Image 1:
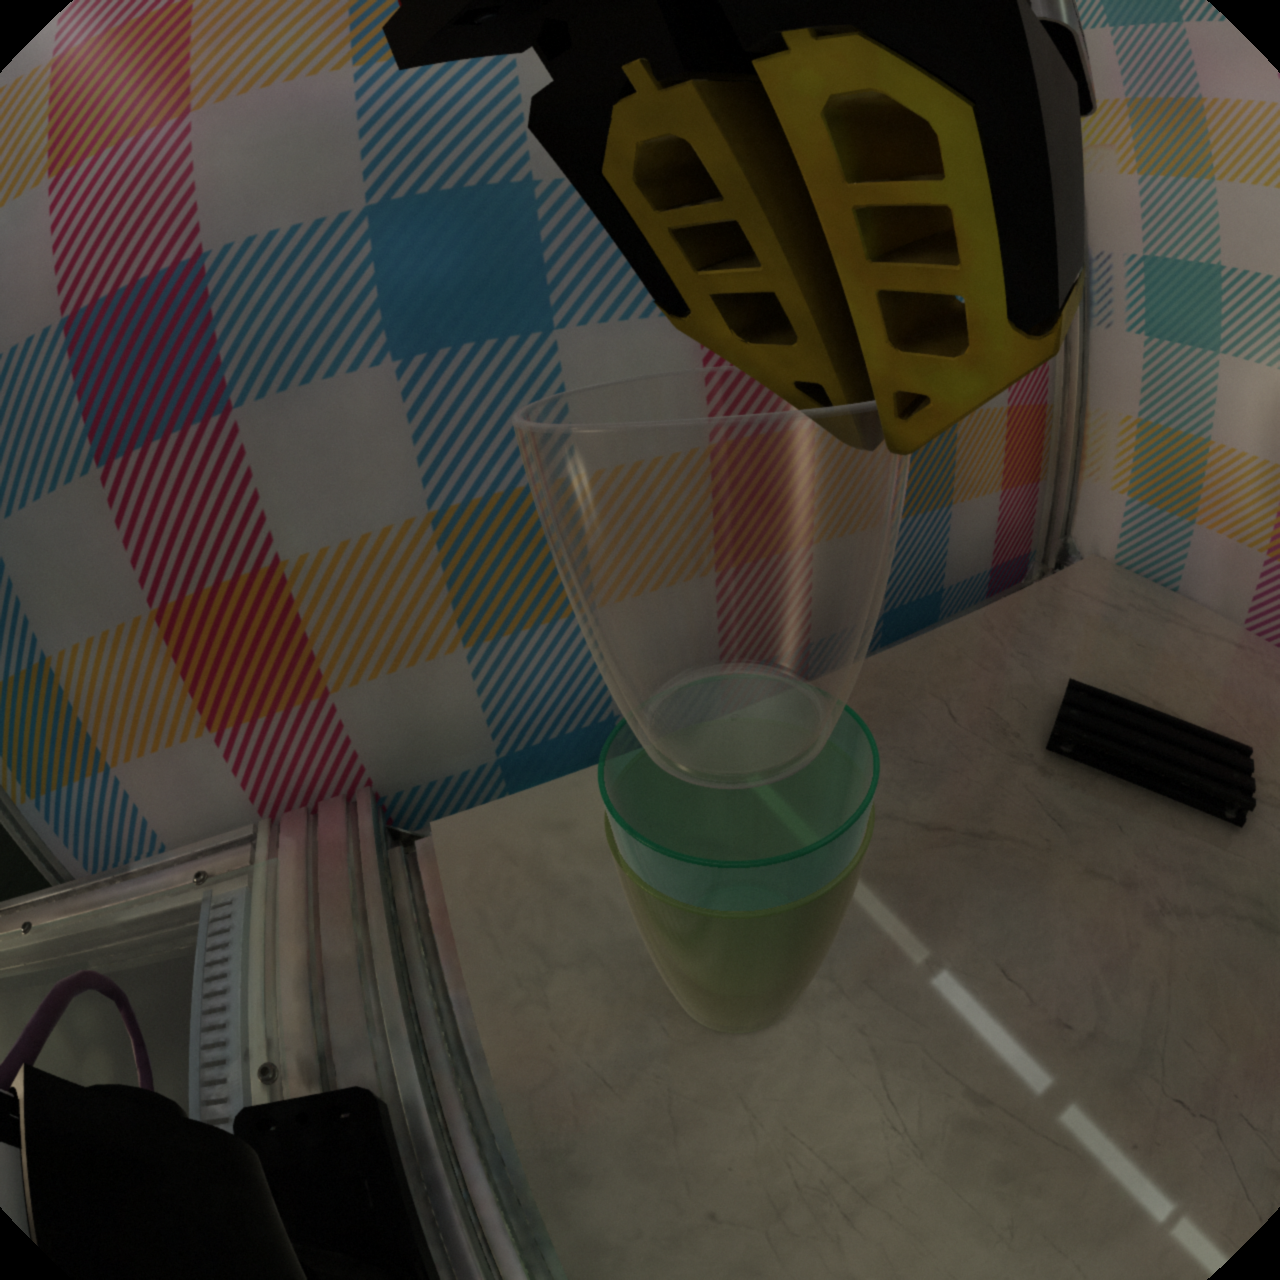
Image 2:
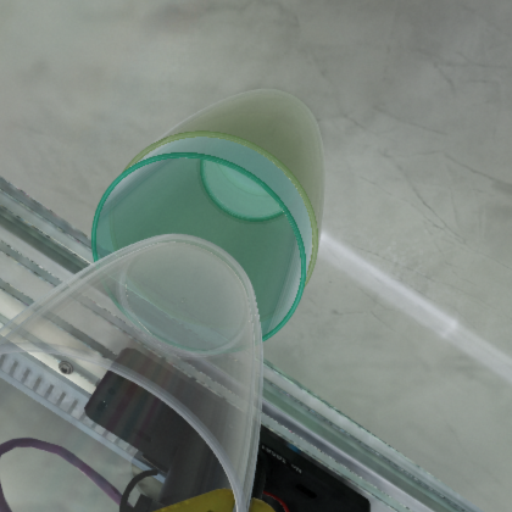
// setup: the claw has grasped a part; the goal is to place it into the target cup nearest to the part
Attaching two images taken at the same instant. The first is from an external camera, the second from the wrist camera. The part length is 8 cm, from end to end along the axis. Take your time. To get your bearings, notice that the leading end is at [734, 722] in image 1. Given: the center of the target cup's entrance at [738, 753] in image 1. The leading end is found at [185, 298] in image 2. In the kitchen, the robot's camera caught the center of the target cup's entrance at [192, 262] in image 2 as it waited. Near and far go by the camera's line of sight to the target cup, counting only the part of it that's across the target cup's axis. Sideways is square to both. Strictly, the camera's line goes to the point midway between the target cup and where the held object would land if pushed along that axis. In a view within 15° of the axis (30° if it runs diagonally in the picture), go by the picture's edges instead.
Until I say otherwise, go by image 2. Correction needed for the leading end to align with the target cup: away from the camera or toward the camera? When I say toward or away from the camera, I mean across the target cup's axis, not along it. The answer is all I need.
Toward

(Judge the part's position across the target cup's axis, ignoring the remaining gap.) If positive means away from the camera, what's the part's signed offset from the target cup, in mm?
+3.6 mm

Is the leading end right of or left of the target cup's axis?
Right

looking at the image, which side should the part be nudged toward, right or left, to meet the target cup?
left
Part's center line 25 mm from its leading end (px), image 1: [730, 635]
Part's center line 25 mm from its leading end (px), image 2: [160, 341]
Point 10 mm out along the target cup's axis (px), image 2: [184, 276]
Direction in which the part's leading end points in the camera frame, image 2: [0.32, -0.53, 0.78]
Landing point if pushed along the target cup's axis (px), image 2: [198, 275]
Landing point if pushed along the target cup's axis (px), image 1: [736, 767]

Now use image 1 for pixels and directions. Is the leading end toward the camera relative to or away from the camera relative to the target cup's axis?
Toward
